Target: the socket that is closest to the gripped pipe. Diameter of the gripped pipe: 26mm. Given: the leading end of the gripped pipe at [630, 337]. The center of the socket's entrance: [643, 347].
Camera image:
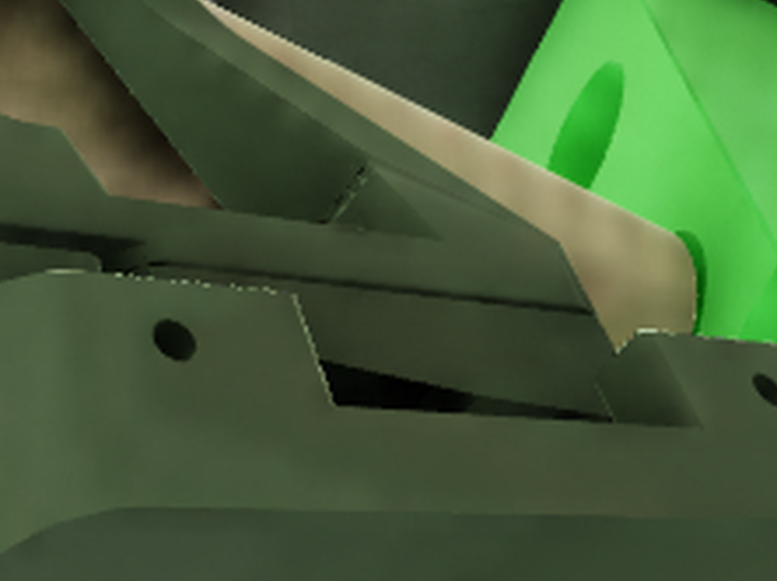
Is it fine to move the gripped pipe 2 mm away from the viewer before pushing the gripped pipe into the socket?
No. Swing the gripped pipe's back end 9.4 degrees away from the viewer, pivoting on its leading end. Then make that move, and slide it straight in.
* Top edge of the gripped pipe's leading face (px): [671, 232]
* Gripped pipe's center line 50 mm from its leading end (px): [261, 158]
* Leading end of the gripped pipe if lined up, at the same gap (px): [624, 338]
